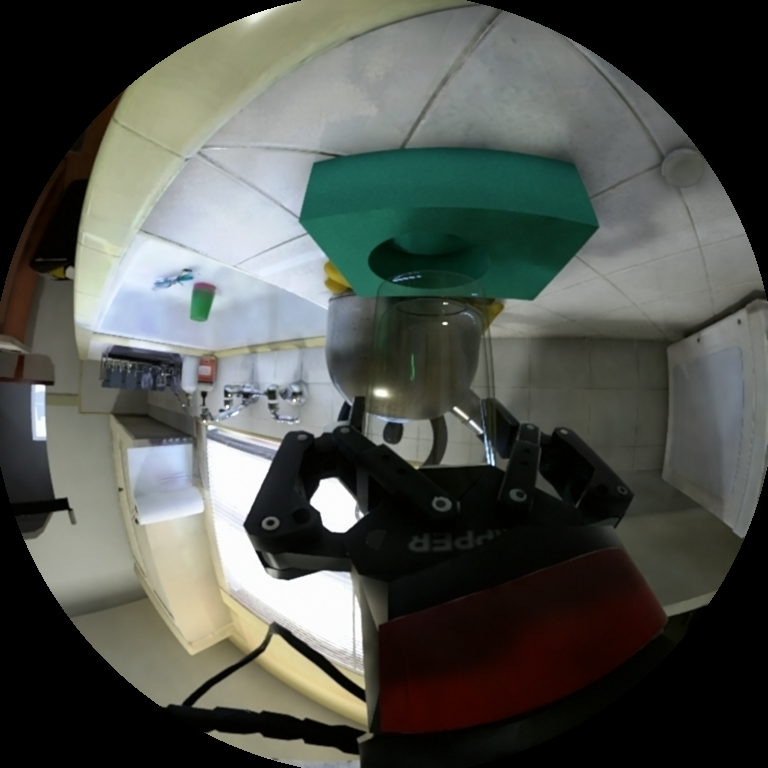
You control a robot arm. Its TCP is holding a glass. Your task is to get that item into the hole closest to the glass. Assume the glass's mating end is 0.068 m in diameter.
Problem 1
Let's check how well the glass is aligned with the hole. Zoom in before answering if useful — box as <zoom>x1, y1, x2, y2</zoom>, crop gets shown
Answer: <zoom>200, 150, 580, 530</zoom>
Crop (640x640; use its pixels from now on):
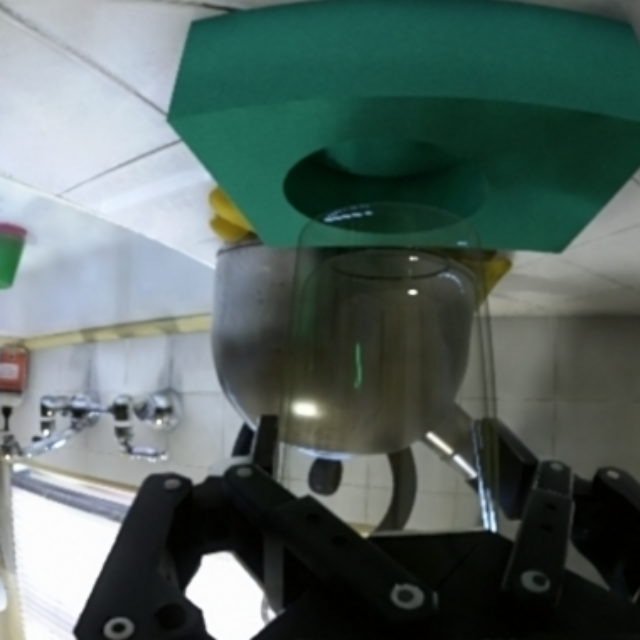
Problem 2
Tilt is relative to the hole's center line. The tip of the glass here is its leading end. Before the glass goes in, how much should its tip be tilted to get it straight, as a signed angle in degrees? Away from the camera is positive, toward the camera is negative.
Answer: +4°
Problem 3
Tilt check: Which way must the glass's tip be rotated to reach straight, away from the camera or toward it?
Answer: The tip must be rotated 4° away from the camera.
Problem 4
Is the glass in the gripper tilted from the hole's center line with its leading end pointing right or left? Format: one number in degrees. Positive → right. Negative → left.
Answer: -1
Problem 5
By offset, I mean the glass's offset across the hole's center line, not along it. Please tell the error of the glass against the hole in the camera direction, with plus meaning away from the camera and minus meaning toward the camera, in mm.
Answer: +7 mm
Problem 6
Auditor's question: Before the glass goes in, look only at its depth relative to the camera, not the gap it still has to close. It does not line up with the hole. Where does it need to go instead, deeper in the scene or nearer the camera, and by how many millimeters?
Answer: Nearer the camera, 7 mm
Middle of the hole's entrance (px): (385, 195)
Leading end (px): (388, 231)
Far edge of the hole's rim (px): (386, 233)
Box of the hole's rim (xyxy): [282, 137, 488, 233]
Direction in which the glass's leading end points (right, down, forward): [0.02, -1.00, -0.03]
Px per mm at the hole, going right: 2.9
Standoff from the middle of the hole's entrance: 11 mm
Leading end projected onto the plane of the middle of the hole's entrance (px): (388, 204)
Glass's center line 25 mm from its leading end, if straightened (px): (388, 299)
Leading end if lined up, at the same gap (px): (386, 223)
